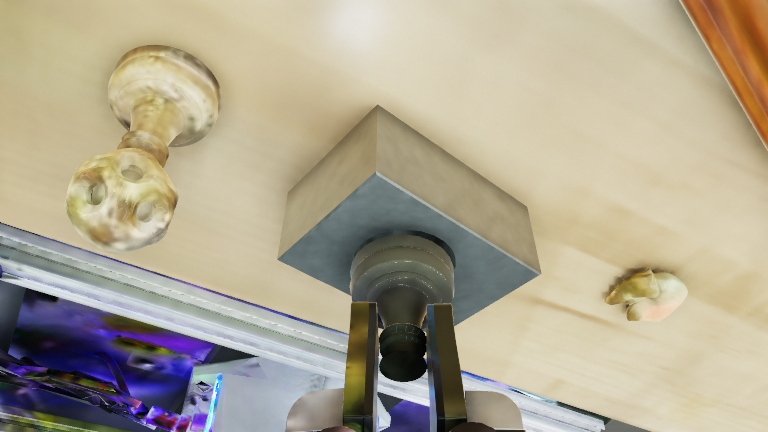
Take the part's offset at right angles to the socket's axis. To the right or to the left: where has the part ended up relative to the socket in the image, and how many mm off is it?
To the left, 0.6 mm
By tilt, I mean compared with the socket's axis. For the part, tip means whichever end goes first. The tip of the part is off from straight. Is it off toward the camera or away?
away
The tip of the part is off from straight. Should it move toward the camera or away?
toward
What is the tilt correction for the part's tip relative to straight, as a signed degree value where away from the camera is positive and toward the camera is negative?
-8.8°
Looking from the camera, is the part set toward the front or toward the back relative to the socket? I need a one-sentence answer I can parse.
It is set toward the front.
